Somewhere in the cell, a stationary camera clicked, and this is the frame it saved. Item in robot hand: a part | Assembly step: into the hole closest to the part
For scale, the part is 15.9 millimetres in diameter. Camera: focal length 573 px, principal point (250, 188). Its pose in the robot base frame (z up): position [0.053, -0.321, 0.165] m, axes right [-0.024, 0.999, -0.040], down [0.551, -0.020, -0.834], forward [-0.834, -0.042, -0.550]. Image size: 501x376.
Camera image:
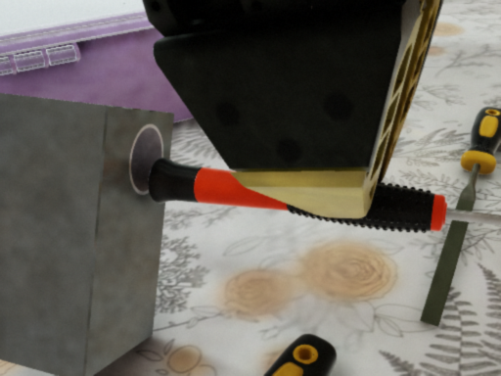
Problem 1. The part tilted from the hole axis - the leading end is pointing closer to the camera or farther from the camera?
farther

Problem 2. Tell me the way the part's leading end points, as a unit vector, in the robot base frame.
[-0.33, -0.94, -0.06]

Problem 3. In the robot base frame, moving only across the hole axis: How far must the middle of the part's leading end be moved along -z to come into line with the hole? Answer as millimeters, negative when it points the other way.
-8

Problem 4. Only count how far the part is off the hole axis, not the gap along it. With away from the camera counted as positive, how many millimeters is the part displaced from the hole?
6 mm

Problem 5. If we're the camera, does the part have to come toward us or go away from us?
toward us

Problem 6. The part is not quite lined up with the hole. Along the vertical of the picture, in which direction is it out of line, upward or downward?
Downward

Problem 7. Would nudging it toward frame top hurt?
No

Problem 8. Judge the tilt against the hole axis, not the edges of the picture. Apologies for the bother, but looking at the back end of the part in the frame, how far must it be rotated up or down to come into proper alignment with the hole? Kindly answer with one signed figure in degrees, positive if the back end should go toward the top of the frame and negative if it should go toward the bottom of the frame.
-2°

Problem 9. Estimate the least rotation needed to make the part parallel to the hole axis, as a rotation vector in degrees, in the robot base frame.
[-3, 1, 2]
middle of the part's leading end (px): (157, 179)
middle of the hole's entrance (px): (147, 159)
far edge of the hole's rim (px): (161, 162)
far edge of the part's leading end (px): (168, 181)
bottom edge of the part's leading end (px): (154, 202)
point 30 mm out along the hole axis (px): (231, 171)
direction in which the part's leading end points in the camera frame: [-0.93, -0.11, 0.35]
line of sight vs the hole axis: 63°
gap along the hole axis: 2 mm
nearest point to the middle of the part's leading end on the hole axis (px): (152, 160)
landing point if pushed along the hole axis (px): (152, 178)
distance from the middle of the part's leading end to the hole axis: 8 mm
